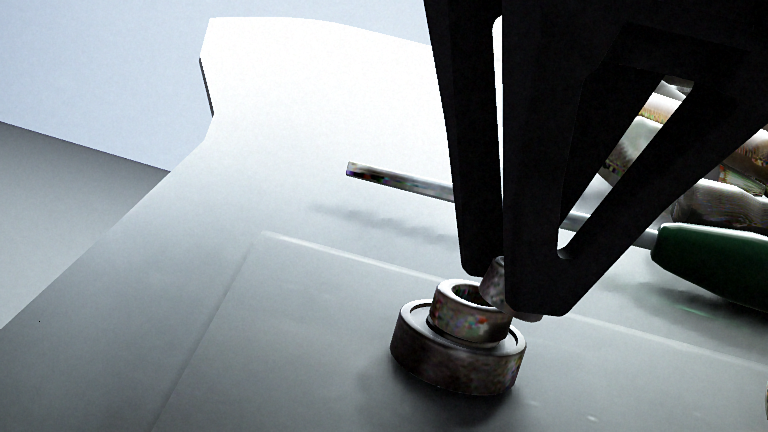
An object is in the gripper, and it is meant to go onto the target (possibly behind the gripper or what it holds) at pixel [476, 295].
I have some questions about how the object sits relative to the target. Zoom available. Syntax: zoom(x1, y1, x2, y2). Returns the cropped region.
zoom(390, 180, 610, 400)
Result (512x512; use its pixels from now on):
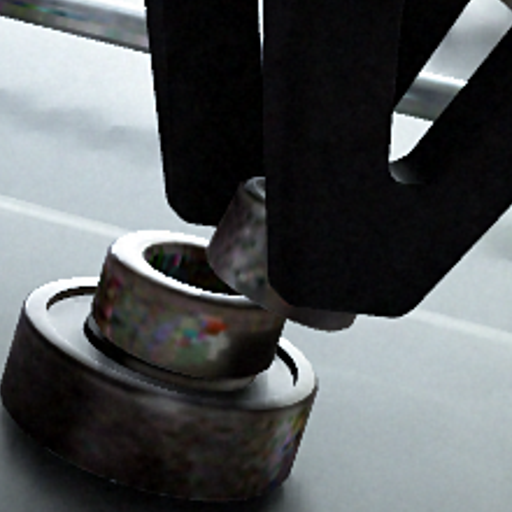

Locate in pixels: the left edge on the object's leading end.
(201, 255)

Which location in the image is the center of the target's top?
(201, 267)

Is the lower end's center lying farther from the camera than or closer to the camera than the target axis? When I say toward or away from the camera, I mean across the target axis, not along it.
closer

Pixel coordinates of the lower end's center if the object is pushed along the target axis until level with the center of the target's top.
(269, 311)

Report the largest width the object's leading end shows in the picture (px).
165 px

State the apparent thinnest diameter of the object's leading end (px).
39 px

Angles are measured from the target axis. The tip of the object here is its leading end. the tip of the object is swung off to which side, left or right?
left

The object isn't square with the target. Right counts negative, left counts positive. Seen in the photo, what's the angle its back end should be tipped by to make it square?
10°

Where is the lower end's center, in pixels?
(275, 293)

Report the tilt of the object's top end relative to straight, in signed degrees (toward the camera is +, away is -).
-5°

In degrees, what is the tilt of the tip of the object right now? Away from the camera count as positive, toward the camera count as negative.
-5°
